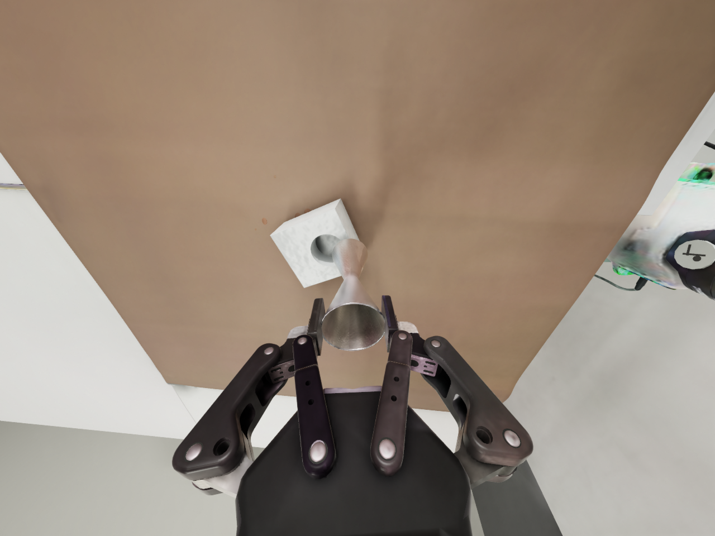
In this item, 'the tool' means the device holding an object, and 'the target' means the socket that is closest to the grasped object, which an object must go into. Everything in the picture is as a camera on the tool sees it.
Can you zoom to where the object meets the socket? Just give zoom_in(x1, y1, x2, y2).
zoom_in(280, 200, 420, 340)
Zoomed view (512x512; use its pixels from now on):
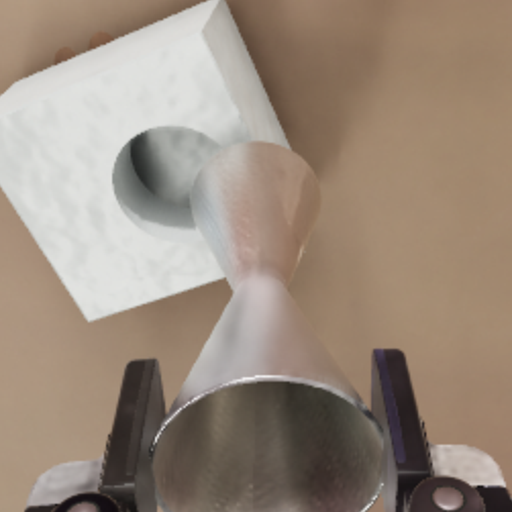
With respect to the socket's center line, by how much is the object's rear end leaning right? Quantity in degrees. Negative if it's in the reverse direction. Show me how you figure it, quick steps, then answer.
Leading end at [256, 201]
50 mm back along its center line: [260, 286]
If it were straight, that would be at [238, 286]
The difference has a component of 20.8 px right
At about 3.71 px/mm, that's 20.8 / 3.71 = 5.6 mm
Its rear end leans asin(5.6 / 50) = 6° that way, so its leading end points left
Answer: 6
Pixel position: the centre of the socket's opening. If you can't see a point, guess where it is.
[176, 186]
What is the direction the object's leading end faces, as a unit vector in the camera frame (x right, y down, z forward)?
[-0.05, -0.51, 0.86]
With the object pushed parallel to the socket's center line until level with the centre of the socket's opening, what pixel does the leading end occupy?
[258, 189]
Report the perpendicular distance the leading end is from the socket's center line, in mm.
27.7
